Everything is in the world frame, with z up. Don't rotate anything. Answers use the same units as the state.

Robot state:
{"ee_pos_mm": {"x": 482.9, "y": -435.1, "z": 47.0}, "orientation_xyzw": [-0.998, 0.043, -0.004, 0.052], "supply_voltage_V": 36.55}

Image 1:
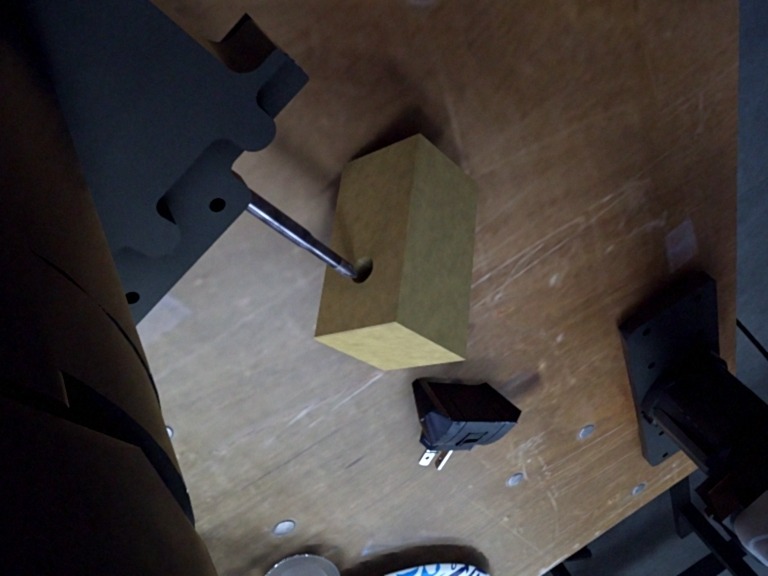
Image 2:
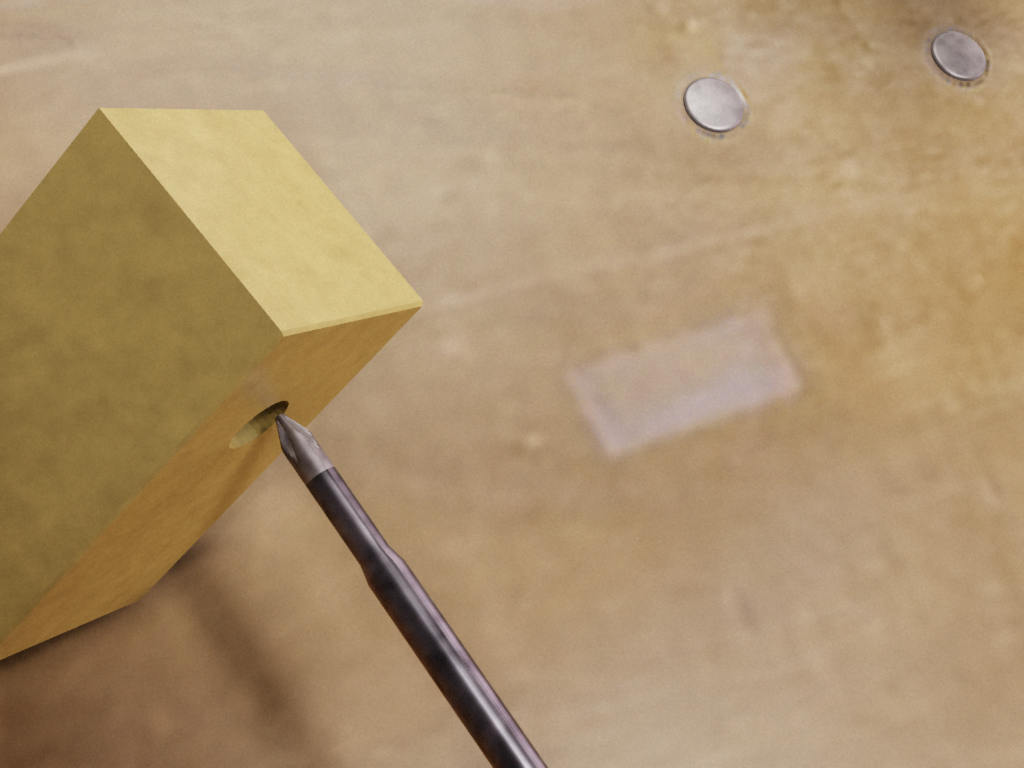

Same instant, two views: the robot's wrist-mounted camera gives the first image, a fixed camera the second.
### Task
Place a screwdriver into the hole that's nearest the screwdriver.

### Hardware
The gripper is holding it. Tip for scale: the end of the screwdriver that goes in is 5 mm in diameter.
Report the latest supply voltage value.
36.55 V
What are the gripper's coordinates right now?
{"x": 482.9, "y": -435.1, "z": 47.0}
